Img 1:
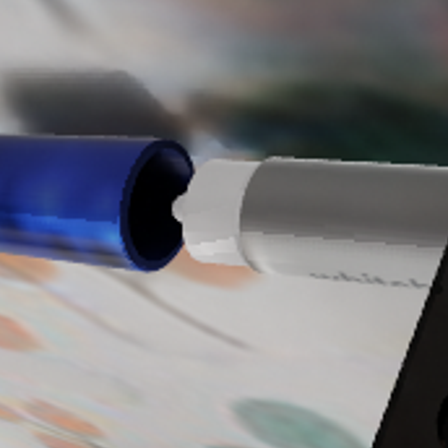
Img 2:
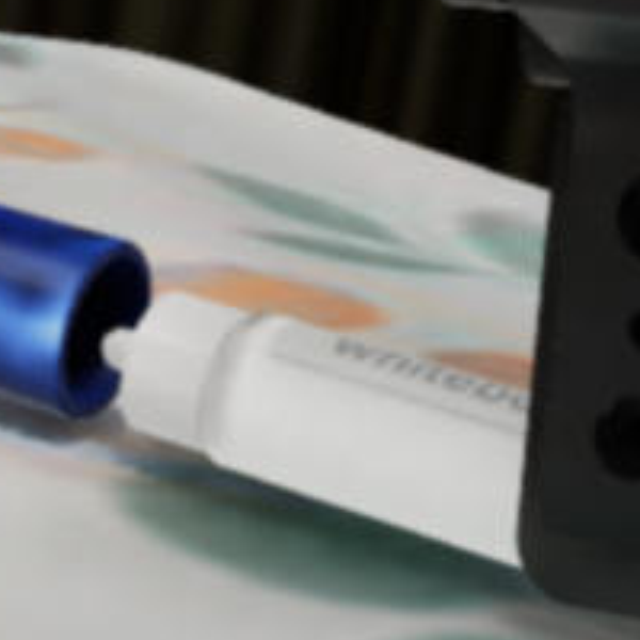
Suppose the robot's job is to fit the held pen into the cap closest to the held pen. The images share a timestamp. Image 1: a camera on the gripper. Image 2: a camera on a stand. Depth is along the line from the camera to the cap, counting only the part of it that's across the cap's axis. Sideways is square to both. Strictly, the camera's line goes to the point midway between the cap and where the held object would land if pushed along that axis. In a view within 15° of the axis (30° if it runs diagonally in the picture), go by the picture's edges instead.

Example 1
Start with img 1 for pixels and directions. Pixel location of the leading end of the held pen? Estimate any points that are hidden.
(174, 207)
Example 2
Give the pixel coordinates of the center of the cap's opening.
(162, 204)
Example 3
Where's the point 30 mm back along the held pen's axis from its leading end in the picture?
(387, 223)
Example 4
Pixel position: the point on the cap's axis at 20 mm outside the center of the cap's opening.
(299, 215)
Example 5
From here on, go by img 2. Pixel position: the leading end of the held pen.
(104, 343)
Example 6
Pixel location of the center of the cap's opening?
(106, 332)
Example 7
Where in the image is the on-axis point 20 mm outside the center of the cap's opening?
(309, 396)
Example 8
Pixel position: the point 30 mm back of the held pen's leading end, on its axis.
(416, 444)
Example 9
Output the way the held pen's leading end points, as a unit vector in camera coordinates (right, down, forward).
[-0.84, -0.30, 0.45]
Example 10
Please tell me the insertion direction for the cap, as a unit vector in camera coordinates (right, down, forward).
[-0.84, -0.30, 0.45]
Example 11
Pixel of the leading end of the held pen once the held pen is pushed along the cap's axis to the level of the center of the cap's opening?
(96, 340)
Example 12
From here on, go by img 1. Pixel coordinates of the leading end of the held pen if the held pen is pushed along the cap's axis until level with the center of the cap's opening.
(169, 206)
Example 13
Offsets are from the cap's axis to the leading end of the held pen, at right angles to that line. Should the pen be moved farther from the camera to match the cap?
No
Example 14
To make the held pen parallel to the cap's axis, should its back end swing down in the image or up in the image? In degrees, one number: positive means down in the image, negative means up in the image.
0
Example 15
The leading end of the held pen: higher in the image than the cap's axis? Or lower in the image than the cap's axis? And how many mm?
Lower, 0.2 mm
